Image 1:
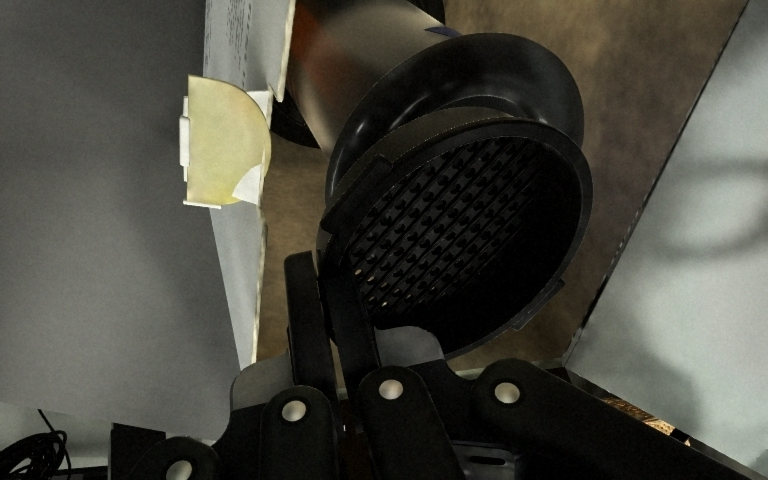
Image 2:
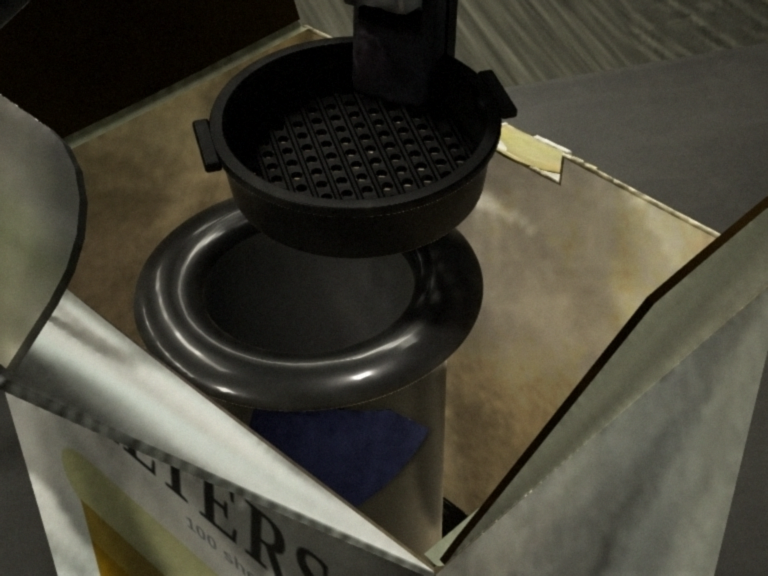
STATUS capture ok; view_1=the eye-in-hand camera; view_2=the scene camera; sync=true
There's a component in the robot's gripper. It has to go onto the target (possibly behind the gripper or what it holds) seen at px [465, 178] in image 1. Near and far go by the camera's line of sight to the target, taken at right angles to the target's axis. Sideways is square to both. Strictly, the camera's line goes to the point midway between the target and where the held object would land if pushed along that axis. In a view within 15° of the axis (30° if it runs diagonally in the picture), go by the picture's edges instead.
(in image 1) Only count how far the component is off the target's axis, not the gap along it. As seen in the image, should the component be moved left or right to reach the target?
Right
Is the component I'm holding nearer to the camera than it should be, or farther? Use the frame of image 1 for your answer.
It's nearer than it should be.
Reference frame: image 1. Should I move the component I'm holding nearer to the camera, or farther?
I should move it farther.
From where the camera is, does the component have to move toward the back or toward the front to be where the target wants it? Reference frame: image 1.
back
